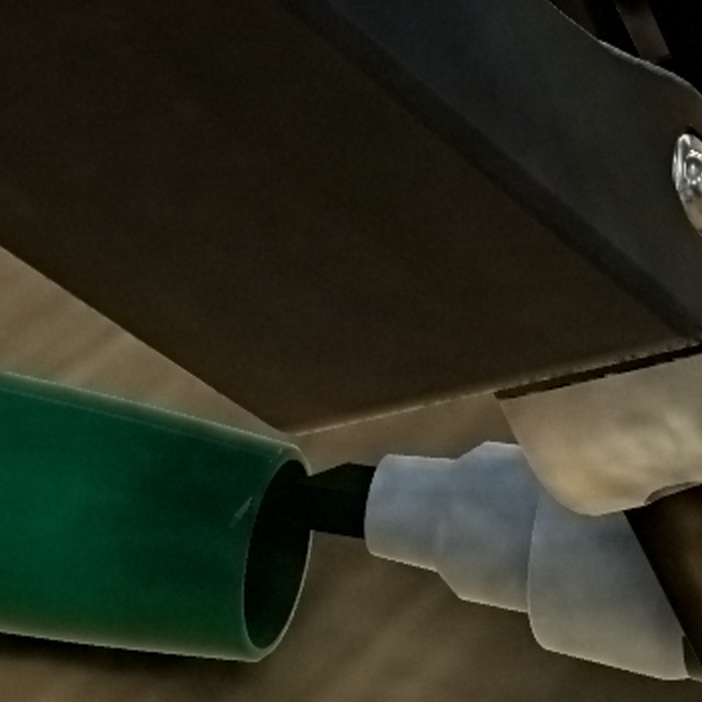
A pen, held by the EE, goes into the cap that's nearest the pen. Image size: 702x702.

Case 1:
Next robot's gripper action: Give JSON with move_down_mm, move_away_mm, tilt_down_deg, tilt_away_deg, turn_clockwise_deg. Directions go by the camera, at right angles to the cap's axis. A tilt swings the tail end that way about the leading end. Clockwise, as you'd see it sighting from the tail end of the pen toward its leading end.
{"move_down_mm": 4.3, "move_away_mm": -1.6, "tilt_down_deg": 1, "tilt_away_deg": 1, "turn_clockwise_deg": 0}
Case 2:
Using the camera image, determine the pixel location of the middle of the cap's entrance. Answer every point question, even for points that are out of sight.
(278, 554)
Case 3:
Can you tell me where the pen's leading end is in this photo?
(297, 496)
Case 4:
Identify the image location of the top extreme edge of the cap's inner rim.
(295, 459)
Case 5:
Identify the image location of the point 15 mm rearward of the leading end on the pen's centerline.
(498, 530)
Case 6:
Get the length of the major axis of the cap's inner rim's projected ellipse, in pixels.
191 px
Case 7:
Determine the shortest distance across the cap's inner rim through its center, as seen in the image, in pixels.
58 px
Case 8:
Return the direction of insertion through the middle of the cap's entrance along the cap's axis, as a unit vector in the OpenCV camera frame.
[-0.93, -0.18, 0.32]
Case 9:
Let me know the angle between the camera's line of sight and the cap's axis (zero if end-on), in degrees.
72°
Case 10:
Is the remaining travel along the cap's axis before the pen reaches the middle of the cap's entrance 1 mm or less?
yes
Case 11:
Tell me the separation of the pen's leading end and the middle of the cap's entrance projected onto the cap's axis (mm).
0.2 mm
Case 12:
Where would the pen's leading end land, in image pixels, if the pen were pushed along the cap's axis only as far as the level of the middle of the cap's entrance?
(295, 496)
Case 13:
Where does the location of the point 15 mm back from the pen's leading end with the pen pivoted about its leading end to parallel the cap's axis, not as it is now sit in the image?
(499, 533)
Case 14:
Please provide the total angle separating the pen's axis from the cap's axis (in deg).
1°
